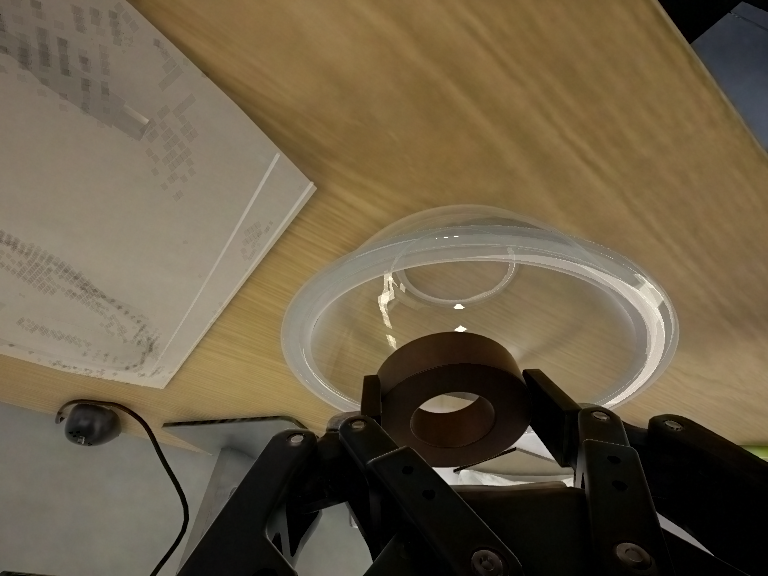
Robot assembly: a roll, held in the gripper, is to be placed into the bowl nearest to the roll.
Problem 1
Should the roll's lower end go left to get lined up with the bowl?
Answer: no

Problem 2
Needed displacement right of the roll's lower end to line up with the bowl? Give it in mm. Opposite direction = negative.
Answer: 7.7

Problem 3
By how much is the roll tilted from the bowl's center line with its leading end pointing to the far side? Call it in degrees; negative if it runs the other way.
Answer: 16

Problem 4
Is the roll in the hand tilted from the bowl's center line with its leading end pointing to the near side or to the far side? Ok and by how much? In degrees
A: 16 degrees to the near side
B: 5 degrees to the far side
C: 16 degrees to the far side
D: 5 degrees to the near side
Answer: C

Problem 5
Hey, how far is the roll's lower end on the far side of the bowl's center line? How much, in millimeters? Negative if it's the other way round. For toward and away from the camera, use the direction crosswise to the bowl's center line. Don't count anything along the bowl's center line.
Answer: -10.5

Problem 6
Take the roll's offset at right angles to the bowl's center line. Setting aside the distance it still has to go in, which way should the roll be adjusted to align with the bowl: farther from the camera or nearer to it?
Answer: Farther

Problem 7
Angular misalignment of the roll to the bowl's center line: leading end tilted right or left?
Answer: left

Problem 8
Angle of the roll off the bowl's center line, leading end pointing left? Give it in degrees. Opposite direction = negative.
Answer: 9

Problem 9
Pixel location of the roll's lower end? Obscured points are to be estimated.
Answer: [445, 386]

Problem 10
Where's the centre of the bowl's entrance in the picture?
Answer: [461, 375]

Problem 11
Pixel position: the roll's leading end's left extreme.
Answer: [373, 395]

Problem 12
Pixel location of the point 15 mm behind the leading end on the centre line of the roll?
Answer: [451, 414]

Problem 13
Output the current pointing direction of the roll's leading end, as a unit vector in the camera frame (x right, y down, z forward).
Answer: [-0.03, -0.54, 0.84]

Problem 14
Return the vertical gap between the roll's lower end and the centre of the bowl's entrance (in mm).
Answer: 11.6 mm

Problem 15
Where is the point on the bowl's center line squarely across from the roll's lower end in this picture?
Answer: [462, 397]

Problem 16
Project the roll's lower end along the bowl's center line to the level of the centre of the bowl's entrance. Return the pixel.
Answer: [444, 364]

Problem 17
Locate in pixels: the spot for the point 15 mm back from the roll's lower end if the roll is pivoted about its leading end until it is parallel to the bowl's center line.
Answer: [446, 419]
